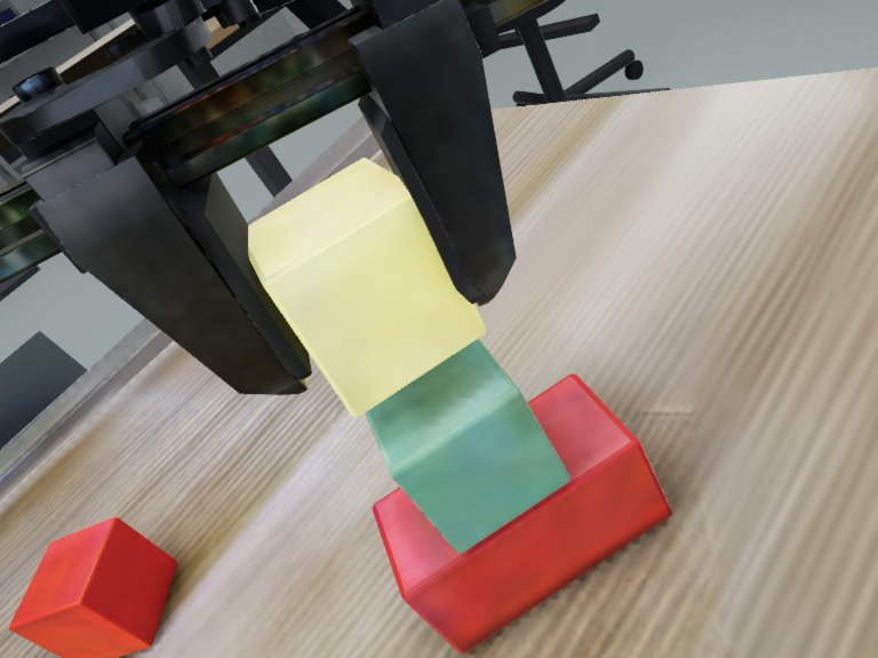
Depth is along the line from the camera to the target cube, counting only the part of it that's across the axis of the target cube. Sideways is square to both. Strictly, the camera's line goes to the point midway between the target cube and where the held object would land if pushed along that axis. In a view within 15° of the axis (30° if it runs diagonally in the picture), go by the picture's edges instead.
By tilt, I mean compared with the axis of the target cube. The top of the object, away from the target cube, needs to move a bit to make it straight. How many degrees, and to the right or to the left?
5° to the left
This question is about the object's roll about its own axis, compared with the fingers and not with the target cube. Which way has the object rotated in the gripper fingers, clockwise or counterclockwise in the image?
Counterclockwise
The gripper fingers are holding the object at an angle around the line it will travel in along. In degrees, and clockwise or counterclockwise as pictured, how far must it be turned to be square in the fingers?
10 degrees, clockwise
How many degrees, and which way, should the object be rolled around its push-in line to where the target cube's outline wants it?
6° clockwise.
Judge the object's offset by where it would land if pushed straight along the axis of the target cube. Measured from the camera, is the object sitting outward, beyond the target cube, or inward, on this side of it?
Outward
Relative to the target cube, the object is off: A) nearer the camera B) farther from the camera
B
